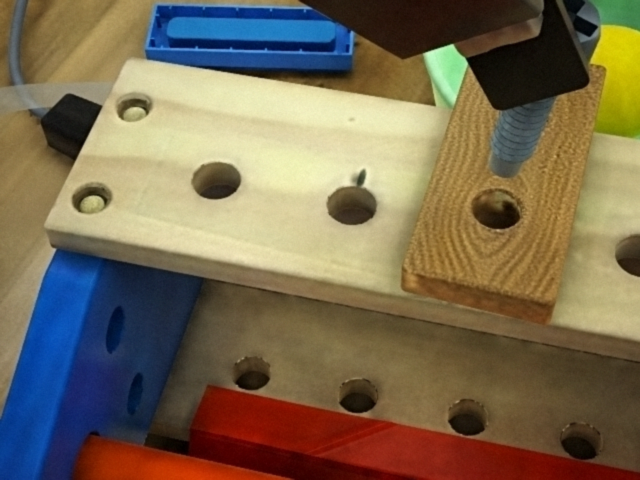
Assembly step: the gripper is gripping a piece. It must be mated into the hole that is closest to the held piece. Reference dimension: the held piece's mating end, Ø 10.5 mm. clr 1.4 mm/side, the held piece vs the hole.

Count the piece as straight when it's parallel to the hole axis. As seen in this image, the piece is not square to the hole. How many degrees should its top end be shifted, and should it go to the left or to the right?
8 degrees, to the left
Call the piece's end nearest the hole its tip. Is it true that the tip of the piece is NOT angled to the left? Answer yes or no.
no
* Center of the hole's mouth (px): [497, 208]
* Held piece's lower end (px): [504, 166]
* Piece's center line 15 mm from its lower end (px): [518, 127]
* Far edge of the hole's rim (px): [500, 190]
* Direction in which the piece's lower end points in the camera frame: [-0.11, 0.57, 0.81]
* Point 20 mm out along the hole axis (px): [505, 159]
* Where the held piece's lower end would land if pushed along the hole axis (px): [496, 208]
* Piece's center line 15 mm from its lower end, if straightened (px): [510, 126]
